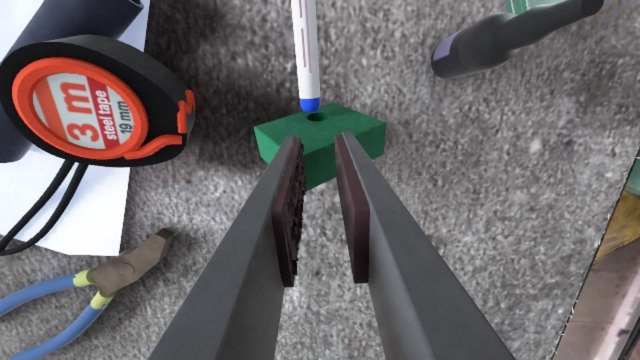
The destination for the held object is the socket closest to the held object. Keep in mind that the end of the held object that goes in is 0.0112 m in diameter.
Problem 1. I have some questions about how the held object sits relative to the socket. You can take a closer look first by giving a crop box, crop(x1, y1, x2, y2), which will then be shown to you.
crop(240, 20, 360, 140)
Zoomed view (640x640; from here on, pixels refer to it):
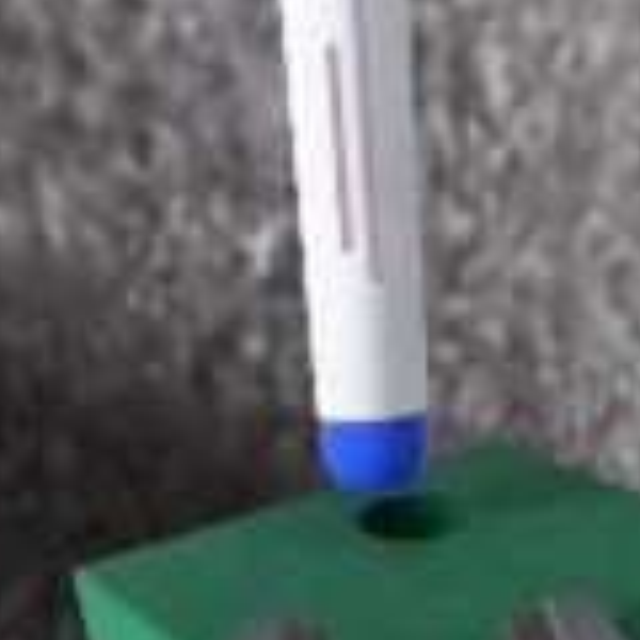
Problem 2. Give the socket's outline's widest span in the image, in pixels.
127 px
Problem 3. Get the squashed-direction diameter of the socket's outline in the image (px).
48 px
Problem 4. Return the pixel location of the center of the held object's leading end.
(379, 496)
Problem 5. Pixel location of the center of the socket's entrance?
(417, 516)
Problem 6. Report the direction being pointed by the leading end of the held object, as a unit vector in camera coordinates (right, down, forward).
[0.05, 0.89, 0.46]
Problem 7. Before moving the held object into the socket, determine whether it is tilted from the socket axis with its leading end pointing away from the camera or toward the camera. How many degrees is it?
toward, 9 deg
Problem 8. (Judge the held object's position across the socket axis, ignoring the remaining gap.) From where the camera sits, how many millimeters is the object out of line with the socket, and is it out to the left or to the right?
4 mm, to the left
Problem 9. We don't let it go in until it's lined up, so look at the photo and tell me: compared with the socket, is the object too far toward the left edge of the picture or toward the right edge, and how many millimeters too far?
Toward the left edge, 4 mm
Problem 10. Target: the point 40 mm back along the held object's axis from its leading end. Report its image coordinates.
(348, 57)
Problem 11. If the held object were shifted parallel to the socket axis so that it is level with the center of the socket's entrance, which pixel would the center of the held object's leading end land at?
(381, 522)
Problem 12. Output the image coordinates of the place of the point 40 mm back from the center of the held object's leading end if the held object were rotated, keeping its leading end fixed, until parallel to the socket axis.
(340, 57)
